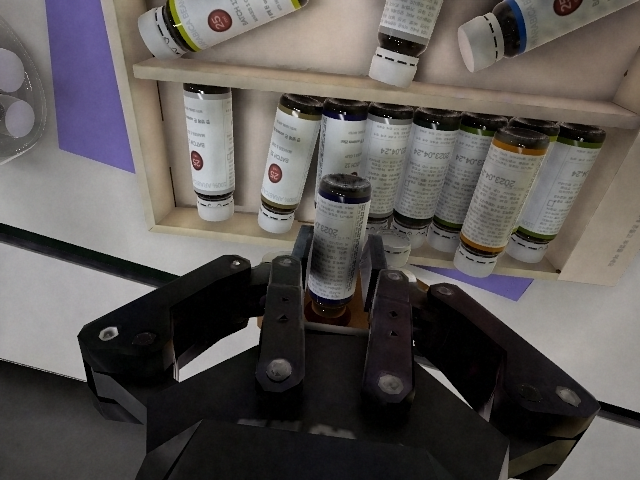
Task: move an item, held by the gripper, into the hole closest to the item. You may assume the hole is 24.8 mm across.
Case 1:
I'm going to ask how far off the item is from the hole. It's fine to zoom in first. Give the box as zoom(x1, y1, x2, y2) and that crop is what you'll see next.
zoom(210, 140, 440, 370)
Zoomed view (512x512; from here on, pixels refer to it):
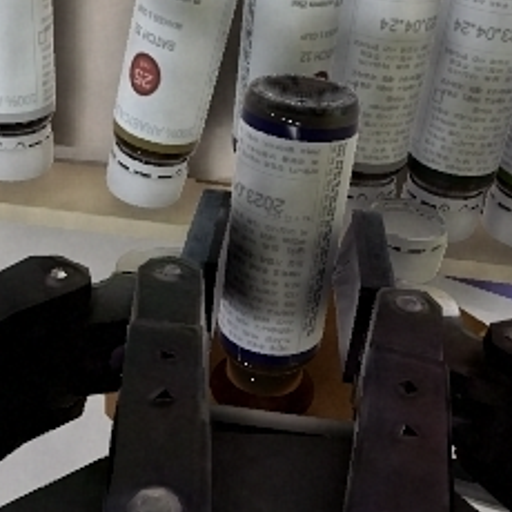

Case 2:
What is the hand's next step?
Tilt the item's rear end 5.0° toward the camera, pivoting on its leading end. Shift the item 3.7 mm toward the camera. Then slide it straight in.
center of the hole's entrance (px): (262, 385)
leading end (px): (264, 371)
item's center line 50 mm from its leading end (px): (290, 181)
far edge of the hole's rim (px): (267, 350)
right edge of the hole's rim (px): (314, 393)
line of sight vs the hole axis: 46.7°
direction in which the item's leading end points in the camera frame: [-0.10, 0.89, 0.45]
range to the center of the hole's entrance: 19.0 cm
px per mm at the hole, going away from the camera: 3.0

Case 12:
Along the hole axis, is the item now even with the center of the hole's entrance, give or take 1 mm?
yes
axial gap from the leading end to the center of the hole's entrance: 0.9 mm
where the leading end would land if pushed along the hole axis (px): (263, 374)
